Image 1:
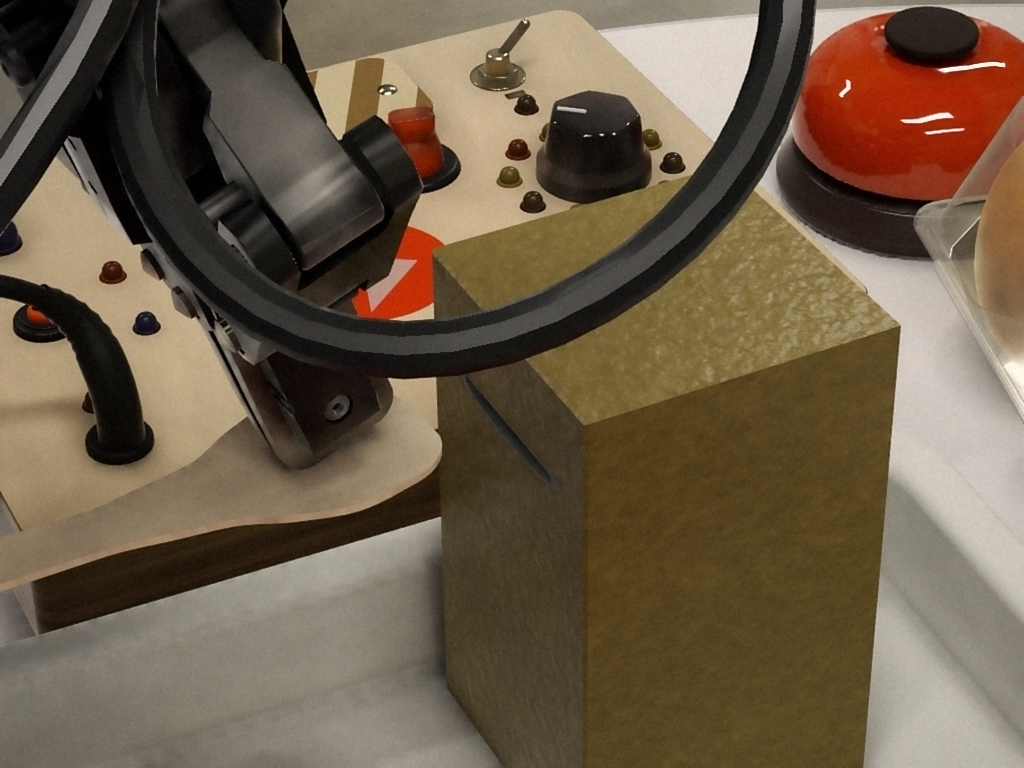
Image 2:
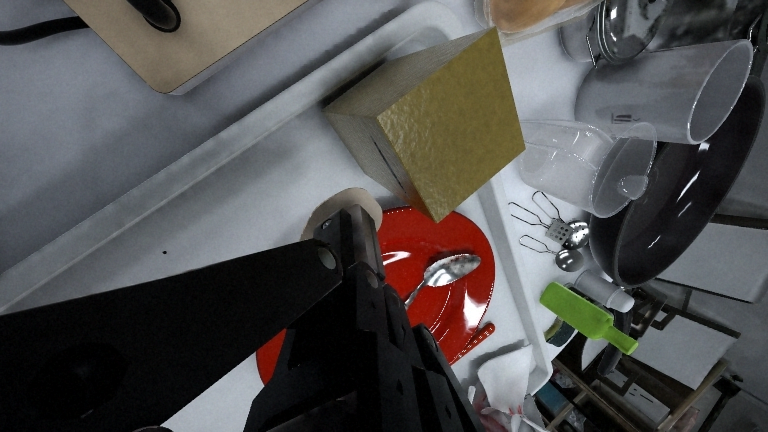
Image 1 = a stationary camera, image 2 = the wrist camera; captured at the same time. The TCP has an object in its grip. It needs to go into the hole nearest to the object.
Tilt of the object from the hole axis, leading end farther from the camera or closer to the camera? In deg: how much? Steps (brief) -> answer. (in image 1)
If it were straight, the object would be seen about 71° from end-on
It's seen about 67° from end-on
Its back end leans 71 - 67 = 4° closer to the camera, so its leading end points farther from the camera
Answer: 4° farther
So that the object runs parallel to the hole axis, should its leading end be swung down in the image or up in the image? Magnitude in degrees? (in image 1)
1° down
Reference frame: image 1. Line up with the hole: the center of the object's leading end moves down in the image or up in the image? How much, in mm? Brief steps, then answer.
Leading end at (424, 422), hole at (507, 432)
Gap along the axis ≈ 16.3 mm
Pushed straight in, it lands at (512, 395)
Its miss has a component of 33.8 px up in the image
Scale that way ≈ 5.89 px/mm
Offset = 33.8 / 5.89 = 5.7 mm
Answer: 5.7 mm down
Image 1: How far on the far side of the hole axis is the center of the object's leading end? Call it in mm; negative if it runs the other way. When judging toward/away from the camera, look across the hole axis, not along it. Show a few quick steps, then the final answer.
Image 1: leading end at (424, 422), hole at (507, 432)
Image 2: leading end at (373, 198), hole at (390, 169)
Let g be the gap along the axis, d the offset away from image 1's camera, and s the offset downward in image 1
s ≈ -5.7 mm
In image 1 it looks 12.7 mm out along the axis: 0.94 g + 0.35 d = 12.7
In image 2 it looks 5.7 mm across the axis (down is positive): -0.97 d + 0.25 s = 5.7
Solving: g = 16.2 mm, d = -7.3 mm
Answer: -7.3
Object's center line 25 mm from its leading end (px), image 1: (290, 466)
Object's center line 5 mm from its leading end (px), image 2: (366, 206)
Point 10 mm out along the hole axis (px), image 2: (375, 182)
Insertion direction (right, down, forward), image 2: [0.77, -0.63, 0.09]
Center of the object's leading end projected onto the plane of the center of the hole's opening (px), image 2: (401, 176)
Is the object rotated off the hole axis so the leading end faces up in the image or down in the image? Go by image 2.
Up
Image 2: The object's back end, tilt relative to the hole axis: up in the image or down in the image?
Down
